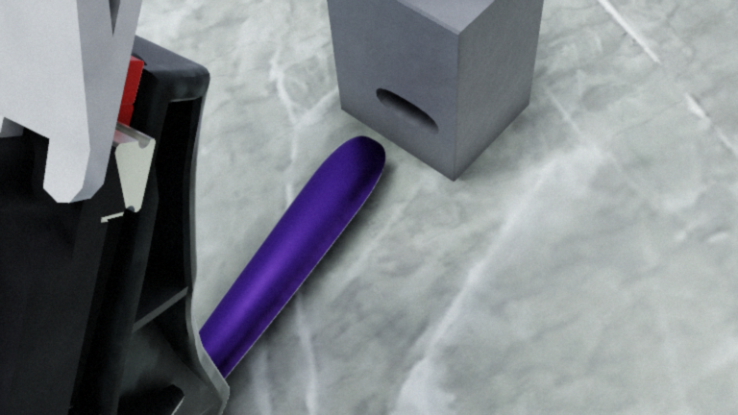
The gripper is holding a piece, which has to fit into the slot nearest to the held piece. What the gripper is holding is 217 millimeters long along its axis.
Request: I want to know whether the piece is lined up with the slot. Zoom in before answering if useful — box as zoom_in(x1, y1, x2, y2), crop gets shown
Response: zoom_in(160, 0, 460, 300)
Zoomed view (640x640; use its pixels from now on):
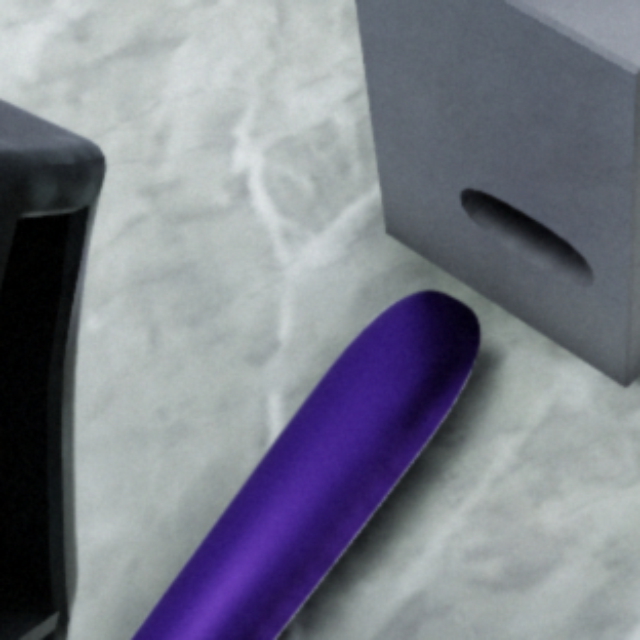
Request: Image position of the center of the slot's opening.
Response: (525, 237)
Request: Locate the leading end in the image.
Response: (453, 301)
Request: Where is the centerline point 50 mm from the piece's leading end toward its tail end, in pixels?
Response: (239, 583)
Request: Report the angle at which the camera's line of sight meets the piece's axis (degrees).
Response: 61.0°
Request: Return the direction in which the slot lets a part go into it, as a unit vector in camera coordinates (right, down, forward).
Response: [0.66, -0.65, 0.38]
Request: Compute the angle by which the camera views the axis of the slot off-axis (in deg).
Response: 61.4°
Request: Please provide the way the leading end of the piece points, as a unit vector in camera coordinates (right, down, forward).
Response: [0.53, -0.73, 0.43]
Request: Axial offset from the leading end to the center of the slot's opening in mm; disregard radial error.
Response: 7.3 mm
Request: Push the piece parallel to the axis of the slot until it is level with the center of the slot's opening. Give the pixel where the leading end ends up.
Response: (488, 267)
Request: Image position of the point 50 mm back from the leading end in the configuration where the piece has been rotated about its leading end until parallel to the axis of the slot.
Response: (191, 550)
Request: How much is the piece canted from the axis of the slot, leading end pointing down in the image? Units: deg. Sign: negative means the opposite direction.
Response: -8.2
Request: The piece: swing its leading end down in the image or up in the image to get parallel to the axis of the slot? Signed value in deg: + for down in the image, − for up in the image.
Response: +8.2
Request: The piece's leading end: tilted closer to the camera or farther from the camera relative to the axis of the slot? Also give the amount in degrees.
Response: Farther, 3.6°
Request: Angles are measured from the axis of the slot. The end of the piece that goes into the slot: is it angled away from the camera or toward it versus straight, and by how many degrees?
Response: Away from the camera, 3.6°
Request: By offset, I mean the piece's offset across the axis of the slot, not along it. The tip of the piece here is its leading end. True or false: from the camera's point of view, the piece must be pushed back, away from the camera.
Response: False
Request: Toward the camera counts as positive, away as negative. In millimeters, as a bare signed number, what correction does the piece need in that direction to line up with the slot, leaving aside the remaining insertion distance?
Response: 13.7
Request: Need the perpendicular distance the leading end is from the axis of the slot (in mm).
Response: 13.7 mm
